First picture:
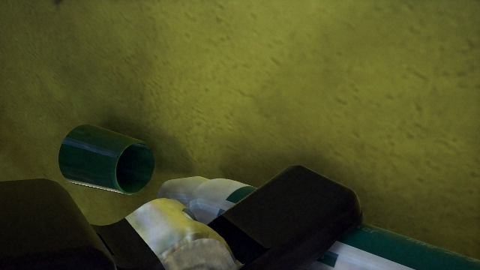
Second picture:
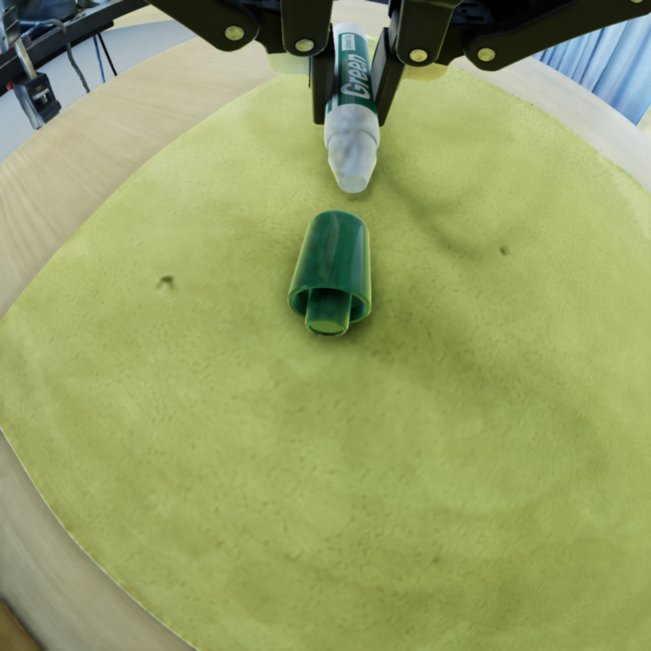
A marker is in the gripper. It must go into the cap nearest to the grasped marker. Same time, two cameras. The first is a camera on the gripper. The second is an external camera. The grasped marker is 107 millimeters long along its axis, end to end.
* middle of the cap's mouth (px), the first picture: [135, 168]
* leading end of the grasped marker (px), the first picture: [169, 194]
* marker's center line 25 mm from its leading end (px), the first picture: [233, 219]
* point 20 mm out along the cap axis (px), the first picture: [188, 182]
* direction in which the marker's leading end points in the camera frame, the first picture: [-0.70, -0.17, 0.69]
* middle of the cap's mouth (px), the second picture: [338, 231]
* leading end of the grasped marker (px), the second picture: [352, 184]
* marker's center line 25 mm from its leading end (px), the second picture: [351, 129]
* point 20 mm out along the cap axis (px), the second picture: [344, 182]
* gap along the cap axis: 15.1 mm
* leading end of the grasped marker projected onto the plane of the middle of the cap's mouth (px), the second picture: [349, 222]
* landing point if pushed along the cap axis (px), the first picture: [130, 182]
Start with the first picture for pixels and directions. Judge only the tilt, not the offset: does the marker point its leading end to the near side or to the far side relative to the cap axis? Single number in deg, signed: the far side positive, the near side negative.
9
